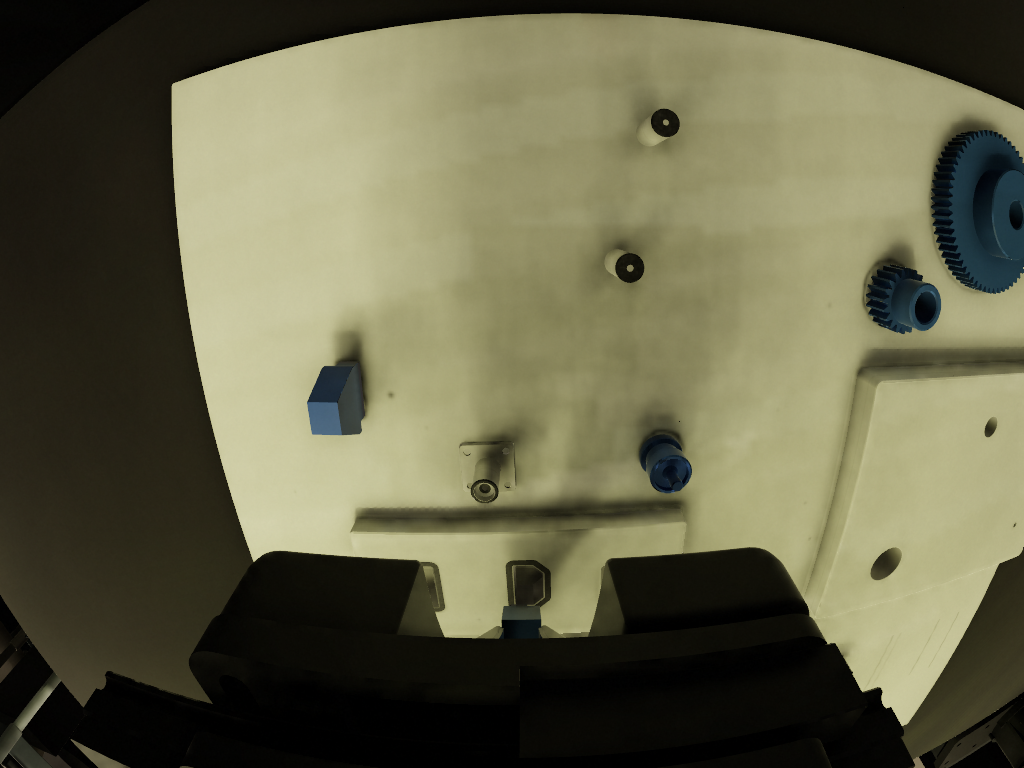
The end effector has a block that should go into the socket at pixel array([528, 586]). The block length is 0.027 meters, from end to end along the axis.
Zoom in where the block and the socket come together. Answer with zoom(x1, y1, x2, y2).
zoom(420, 530, 570, 680)
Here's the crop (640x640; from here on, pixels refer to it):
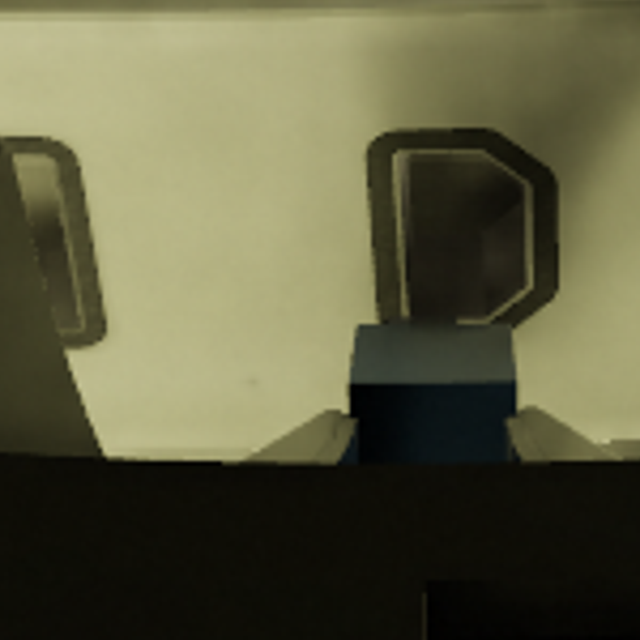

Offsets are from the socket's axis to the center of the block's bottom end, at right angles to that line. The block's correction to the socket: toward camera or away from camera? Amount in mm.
Toward camera, 12.9 mm.

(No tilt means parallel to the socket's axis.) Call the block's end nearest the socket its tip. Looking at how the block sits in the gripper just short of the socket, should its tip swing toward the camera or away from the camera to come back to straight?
Its tip should swing 28° toward the camera.

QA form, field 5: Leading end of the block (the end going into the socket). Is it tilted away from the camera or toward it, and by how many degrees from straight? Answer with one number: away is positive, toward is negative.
28°

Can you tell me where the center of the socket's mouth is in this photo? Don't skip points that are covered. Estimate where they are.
[464, 240]

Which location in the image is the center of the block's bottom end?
[435, 408]

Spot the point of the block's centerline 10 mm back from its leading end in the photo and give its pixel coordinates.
[435, 445]

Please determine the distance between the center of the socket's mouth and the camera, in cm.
18.5 cm

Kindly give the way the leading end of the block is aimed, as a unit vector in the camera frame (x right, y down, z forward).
[0.02, 0.17, 0.99]

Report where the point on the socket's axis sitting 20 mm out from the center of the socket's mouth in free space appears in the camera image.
[465, 408]

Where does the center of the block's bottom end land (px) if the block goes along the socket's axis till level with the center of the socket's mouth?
[435, 350]

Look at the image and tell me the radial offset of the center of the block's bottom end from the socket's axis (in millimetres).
13.1 mm
